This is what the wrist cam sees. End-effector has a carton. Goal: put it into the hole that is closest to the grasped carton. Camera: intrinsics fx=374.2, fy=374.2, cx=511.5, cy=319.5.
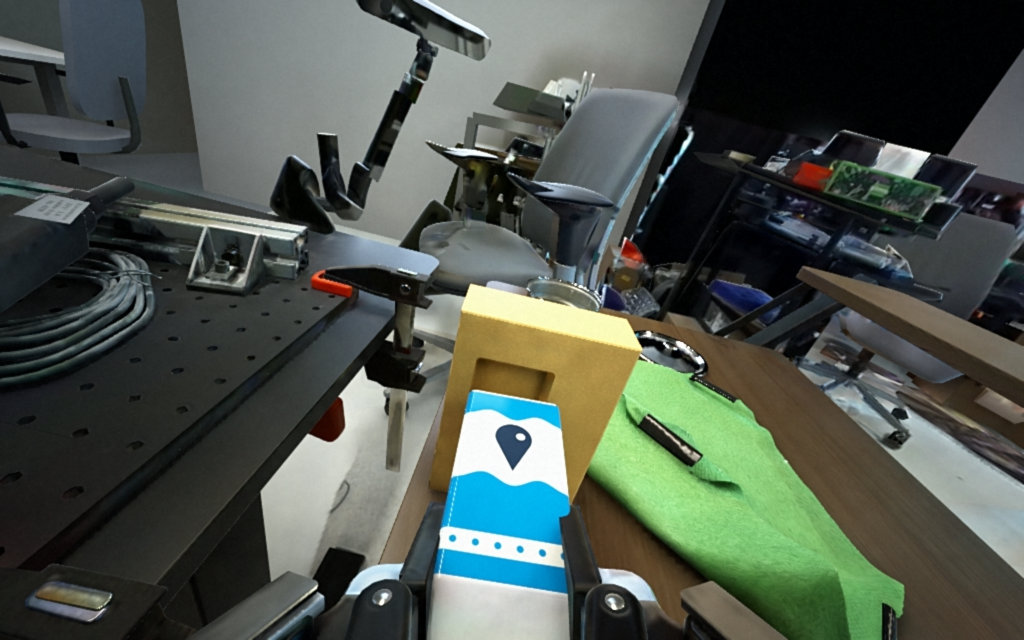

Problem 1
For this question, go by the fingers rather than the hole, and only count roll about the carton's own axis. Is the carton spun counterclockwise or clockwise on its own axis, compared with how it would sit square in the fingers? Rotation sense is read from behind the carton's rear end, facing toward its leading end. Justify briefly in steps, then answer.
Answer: Across its leading end, its midline runs from (465, 421) to (548, 435)
Square in the fingers, that would run from (464, 426) to (549, 429)
So it's rolled about 10° clockwise
=> clockwise

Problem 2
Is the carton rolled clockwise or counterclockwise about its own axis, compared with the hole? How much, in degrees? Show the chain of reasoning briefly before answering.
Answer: Across its leading end, its midline runs from (465, 421) to (548, 435)
Matched to the hole, that would run from (465, 419) to (547, 436)
So it's rolled about 3° counterclockwise
=> 3° counterclockwise

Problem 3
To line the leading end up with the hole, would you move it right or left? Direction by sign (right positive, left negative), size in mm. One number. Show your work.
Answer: Leading end at (507, 428), hole at (508, 396)
Gap along the axis ≈ 24.5 mm
Pushed straight in, it lands at (509, 394)
Its miss has a component of 0.8 px right
Scale that way ≈ 1.95 px/mm
Offset = 0.8 / 1.95 = 0.4 mm
=> -0.4

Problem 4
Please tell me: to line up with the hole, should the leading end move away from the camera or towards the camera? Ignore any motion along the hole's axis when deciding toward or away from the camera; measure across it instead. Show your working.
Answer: Leading end at (507, 428), hole at (508, 396)
Gap along the axis ≈ 24.5 mm
Pushed straight in, it lands at (509, 394)
Its miss has a component of 2.6 px towards the camera
Scale that way ≈ 1.55 px/mm
Offset = 2.6 / 1.55 = 1.7 mm
=> away

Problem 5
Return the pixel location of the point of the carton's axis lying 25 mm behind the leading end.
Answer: (503, 473)

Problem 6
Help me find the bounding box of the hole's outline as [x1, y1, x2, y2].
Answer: [463, 356, 556, 432]

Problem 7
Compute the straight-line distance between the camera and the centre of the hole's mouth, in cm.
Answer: 19.7 cm

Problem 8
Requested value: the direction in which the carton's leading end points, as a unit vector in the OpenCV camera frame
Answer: [0.04, -0.45, 0.89]

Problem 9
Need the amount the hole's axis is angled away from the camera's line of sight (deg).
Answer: 39

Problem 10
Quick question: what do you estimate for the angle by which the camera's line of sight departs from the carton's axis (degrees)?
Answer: 43
